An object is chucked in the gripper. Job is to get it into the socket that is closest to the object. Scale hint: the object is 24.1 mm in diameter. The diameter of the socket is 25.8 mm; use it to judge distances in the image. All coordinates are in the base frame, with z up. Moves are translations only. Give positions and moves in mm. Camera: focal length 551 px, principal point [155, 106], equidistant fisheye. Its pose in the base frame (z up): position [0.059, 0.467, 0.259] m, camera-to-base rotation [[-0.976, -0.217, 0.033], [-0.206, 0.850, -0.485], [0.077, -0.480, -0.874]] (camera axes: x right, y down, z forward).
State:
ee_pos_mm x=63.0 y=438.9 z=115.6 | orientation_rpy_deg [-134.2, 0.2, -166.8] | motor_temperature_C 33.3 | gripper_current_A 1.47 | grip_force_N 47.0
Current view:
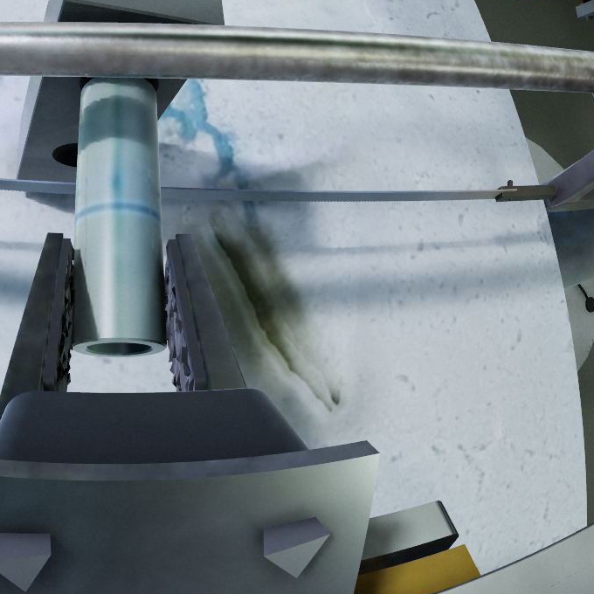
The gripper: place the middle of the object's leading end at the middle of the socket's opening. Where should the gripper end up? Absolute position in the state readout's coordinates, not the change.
x=63.8 y=435.1 z=115.7
